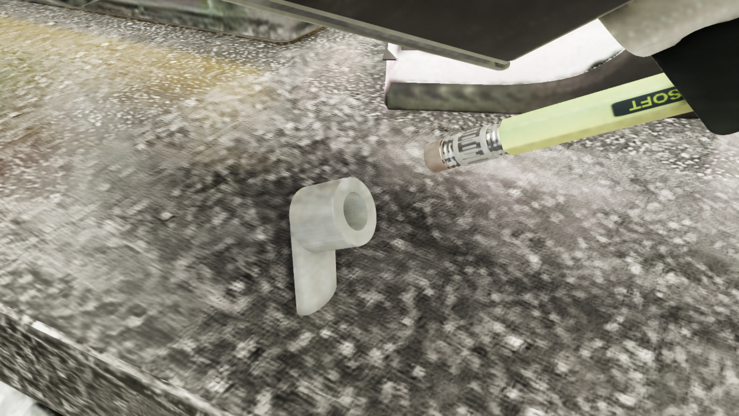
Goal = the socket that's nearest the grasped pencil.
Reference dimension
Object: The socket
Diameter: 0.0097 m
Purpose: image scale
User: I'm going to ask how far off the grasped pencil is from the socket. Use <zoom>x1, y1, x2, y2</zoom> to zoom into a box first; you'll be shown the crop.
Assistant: <zoom>260, 0, 570, 310</zoom>
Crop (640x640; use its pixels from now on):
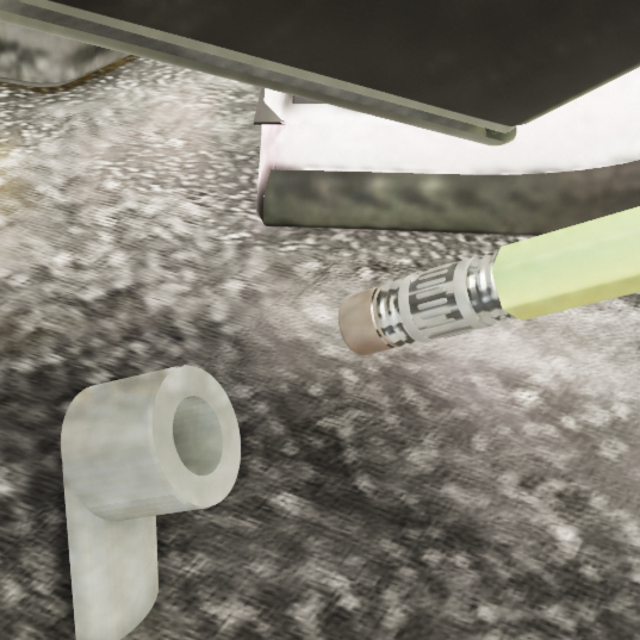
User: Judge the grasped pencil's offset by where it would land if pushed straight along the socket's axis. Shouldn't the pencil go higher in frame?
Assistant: No
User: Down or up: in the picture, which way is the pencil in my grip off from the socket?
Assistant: up
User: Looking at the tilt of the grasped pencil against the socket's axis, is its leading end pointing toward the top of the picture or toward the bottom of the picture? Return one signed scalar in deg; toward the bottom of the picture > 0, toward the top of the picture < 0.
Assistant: 1
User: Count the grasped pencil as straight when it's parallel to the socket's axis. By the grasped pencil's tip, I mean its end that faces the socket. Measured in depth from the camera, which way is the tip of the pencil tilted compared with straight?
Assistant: Away from the camera
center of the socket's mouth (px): [198, 435]
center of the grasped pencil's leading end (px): [354, 325]
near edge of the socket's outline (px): [174, 441]
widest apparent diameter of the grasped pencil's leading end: 62 px
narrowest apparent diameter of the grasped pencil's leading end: 35 px
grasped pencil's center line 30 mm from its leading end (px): [611, 257]
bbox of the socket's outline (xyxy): [172, 395, 222, 476]
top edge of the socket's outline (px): [190, 396]
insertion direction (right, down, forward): [-0.80, 0.15, 0.59]
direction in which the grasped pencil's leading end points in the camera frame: [-0.74, 0.16, 0.65]
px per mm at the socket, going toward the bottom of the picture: 8.3
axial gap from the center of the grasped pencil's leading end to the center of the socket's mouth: 23.9 mm
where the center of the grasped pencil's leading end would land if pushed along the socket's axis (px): [184, 365]
